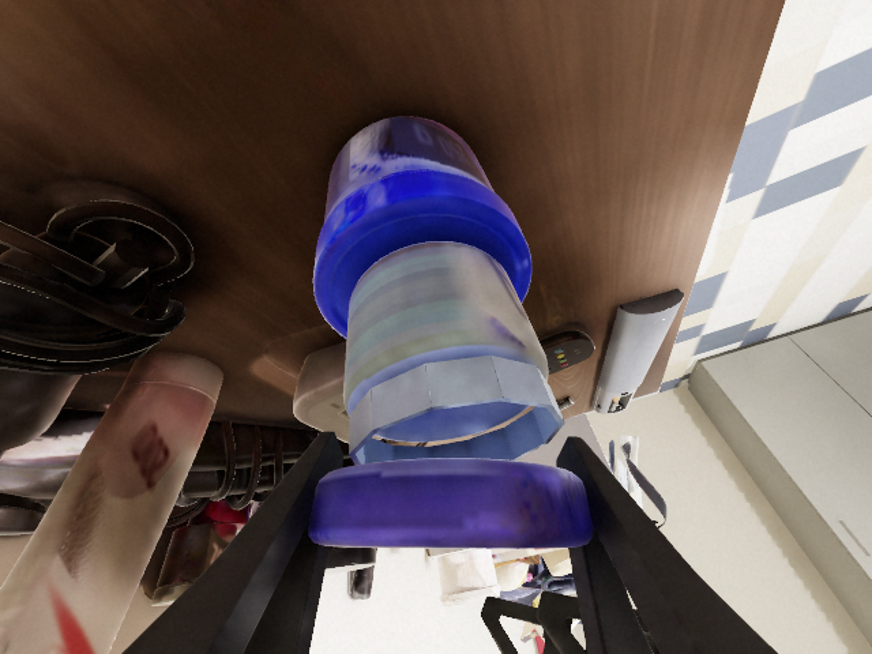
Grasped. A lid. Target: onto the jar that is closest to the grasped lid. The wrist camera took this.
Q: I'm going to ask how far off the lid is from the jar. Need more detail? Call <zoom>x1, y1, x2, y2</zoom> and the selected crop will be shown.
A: <zoom>180, 164, 670, 654</zoom>
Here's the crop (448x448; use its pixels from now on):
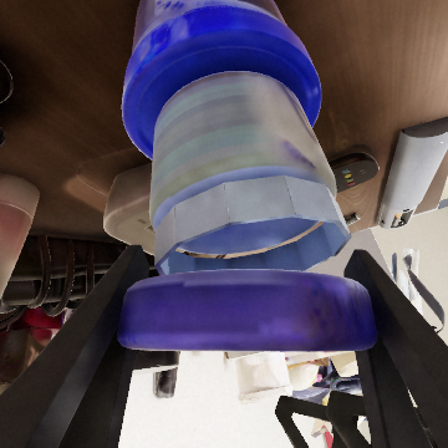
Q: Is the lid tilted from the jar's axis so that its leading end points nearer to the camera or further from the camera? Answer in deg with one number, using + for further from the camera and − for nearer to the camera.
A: -6.2
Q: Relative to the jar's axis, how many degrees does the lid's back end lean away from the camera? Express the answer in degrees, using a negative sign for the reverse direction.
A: +6.2
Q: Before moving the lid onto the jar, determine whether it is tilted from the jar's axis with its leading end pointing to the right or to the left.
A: Right
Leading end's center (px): [247, 286]
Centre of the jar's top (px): [254, 260]
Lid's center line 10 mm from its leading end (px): [247, 330]
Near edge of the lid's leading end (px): [237, 265]
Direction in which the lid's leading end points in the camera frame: [0.02, -0.85, 0.53]
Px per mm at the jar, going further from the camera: 1.2
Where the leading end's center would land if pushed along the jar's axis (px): [243, 262]
